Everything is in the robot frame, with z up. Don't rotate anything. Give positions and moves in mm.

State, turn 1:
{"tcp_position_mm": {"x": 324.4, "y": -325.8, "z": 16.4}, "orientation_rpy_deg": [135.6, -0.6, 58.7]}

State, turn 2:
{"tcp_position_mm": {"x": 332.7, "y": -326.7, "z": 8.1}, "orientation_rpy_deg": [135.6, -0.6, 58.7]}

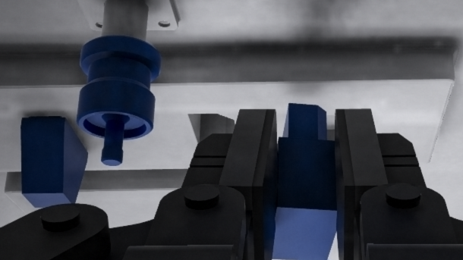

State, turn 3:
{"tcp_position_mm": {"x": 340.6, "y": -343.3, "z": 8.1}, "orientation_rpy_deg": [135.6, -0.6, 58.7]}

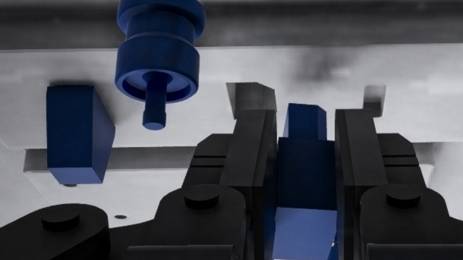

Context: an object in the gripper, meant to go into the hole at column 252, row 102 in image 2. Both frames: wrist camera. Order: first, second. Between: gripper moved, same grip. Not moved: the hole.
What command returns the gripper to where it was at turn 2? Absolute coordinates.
{"x": 332.7, "y": -326.7, "z": 8.1}
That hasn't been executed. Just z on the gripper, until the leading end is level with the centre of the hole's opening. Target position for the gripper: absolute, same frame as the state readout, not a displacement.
{"x": 340.6, "y": -343.3, "z": -0.8}
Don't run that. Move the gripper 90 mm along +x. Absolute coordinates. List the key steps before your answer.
Now at {"x": 340.6, "y": -343.3, "z": 8.1}
Move by {"x": 90.0, "y": 0.0, "z": 0.0}
x: 340.6 + 90.0 = 430.6
y: -343.3 + 0.0 = -343.3
z: 8.1 + 0.0 = 8.1
So: {"x": 430.6, "y": -343.3, "z": 8.1}
